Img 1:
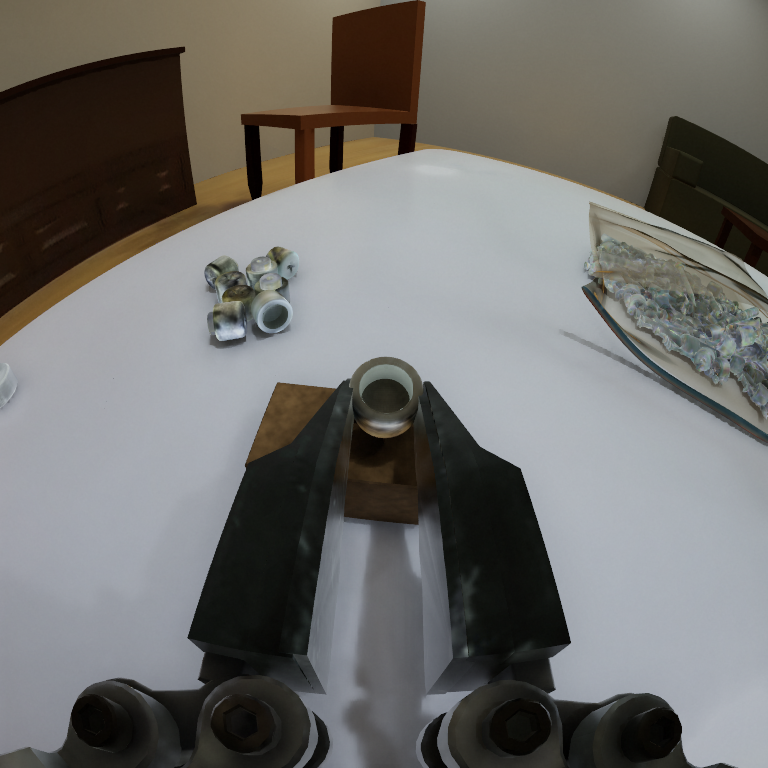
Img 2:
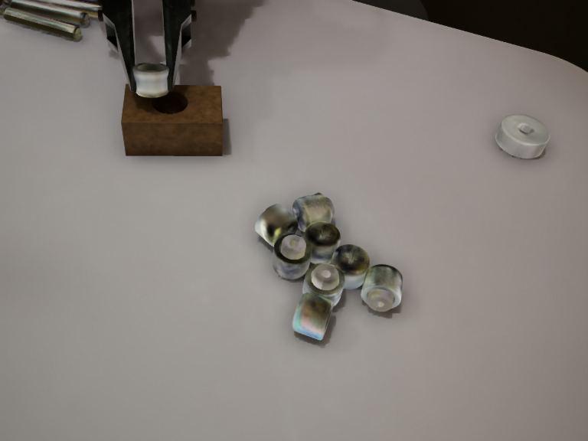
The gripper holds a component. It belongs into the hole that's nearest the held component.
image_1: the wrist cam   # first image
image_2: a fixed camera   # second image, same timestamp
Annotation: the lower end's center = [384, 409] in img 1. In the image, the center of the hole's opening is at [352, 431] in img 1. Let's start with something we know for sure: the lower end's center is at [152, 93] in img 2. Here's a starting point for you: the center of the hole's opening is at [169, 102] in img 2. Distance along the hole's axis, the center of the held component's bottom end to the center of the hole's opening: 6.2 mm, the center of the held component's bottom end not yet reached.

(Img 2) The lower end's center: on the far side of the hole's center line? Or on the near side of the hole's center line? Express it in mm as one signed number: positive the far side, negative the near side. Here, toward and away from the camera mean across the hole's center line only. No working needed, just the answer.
-1.7

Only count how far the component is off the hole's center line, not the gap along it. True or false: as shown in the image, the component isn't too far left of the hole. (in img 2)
False

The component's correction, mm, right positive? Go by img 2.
7.2 mm

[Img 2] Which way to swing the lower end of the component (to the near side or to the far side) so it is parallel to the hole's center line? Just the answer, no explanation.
far side

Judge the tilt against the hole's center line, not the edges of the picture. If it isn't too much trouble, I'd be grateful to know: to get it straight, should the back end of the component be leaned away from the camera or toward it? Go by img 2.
Toward
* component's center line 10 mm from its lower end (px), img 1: [386, 391]
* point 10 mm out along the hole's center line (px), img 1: [352, 402]
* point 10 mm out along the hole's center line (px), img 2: [168, 83]
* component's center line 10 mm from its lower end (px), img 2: [150, 71]
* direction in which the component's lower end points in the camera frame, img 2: [-0.05, 0.86, 0.50]
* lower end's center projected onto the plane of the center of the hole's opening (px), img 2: [153, 105]
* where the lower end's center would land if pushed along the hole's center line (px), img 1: [383, 426]
